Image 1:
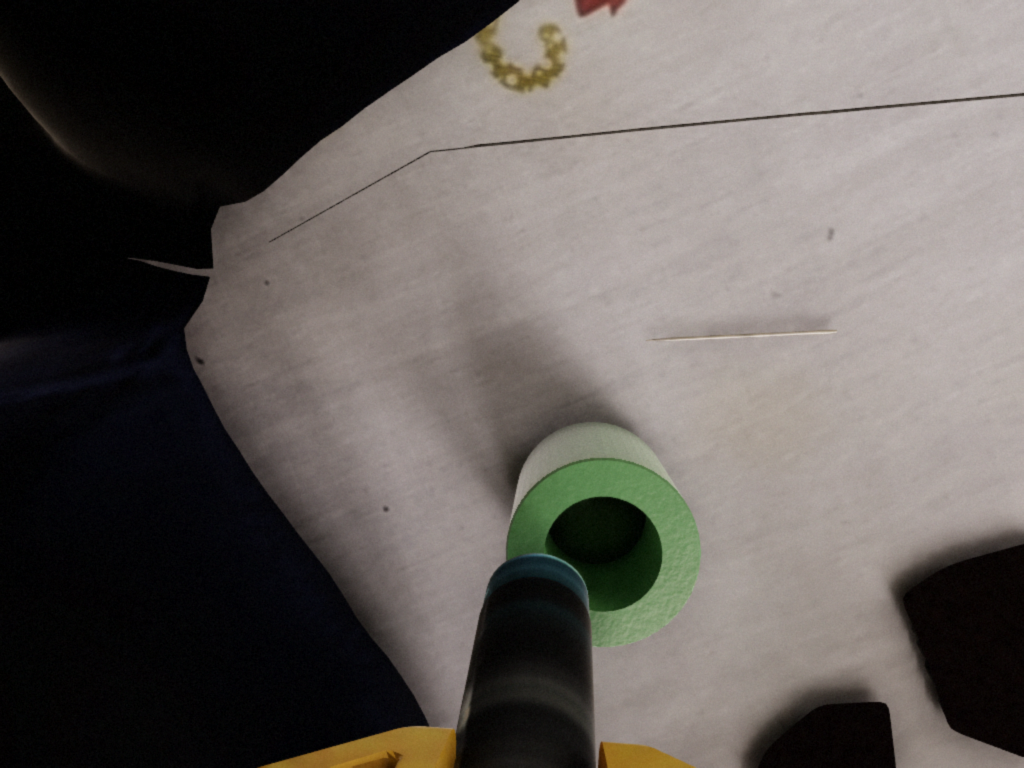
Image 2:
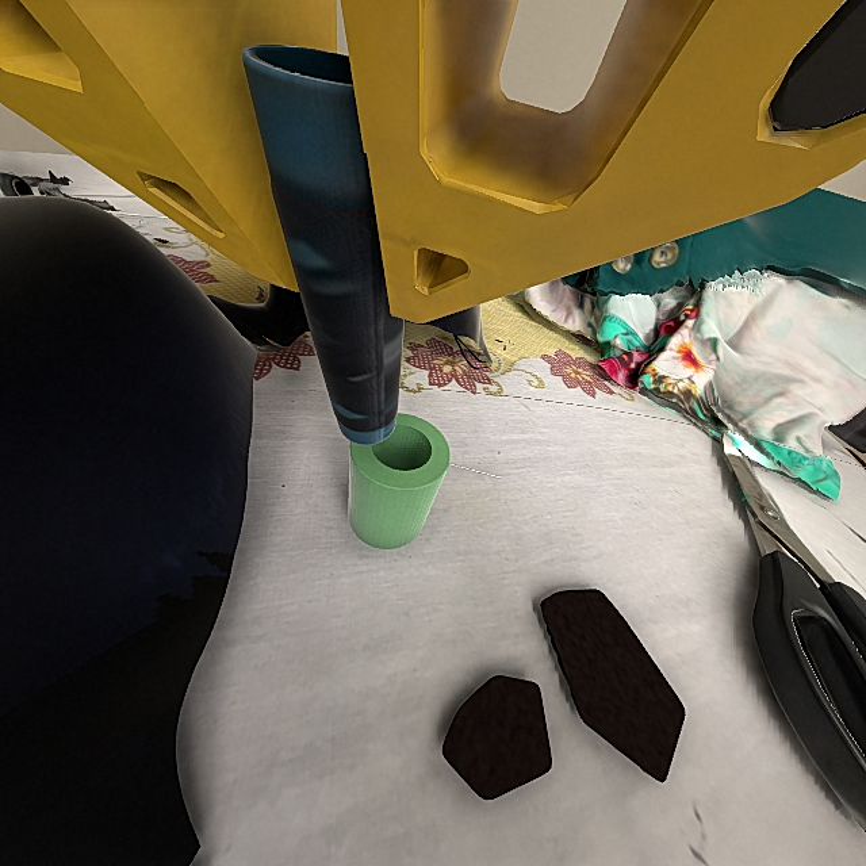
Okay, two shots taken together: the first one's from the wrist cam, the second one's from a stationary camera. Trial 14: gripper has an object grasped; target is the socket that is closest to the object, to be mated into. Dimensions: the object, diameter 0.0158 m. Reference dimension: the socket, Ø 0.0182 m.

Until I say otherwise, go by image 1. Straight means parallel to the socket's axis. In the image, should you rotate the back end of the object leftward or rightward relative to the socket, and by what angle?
Rightward, 2°
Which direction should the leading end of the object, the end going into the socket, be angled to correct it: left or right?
left
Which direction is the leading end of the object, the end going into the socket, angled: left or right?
right
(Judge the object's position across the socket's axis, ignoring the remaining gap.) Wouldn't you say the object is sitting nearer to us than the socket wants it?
No
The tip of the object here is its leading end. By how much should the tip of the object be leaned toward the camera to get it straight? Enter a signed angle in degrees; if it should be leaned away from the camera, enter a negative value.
-14°
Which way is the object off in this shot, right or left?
It's off to the left.
